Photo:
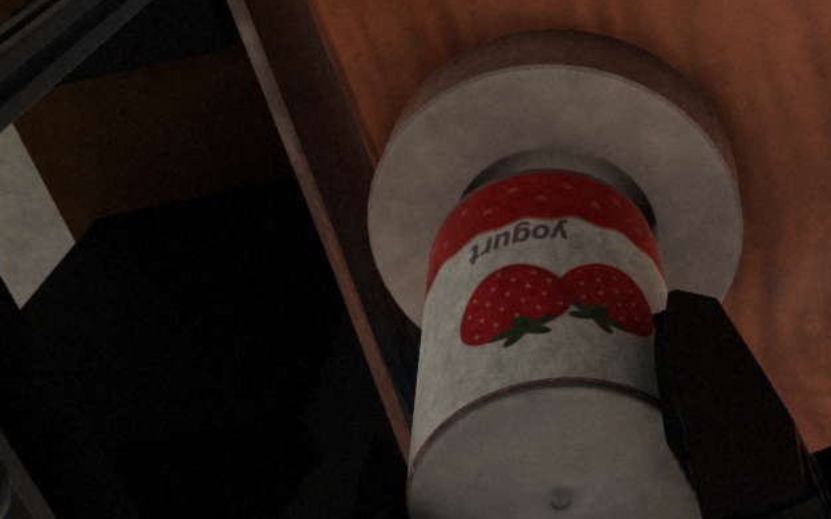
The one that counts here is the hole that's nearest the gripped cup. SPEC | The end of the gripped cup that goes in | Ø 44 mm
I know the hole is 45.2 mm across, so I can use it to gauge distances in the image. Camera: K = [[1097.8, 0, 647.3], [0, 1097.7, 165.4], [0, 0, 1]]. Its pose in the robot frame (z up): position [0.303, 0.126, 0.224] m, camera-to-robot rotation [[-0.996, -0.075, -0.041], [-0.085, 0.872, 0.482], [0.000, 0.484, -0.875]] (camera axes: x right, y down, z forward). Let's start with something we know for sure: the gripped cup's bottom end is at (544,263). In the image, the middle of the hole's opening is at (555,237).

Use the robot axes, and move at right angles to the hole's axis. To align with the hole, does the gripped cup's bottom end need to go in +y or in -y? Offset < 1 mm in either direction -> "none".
+y

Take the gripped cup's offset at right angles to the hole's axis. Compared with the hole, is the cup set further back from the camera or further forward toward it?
Further forward

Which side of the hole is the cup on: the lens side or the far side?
the lens side

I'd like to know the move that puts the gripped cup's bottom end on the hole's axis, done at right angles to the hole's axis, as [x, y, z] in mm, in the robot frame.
[-0.6, 12.4, 0.0]

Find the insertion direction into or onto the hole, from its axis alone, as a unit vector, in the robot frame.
[0.00, 0.00, -1.00]

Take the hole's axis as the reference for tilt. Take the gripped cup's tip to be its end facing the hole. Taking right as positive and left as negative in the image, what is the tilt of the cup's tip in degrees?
-7.0°

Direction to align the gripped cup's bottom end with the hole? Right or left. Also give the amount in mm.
2 mm right

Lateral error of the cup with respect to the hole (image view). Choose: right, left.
Left

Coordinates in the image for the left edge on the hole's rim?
(453,223)

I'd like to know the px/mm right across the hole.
4.5

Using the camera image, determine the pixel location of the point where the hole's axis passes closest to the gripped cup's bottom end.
(545,315)
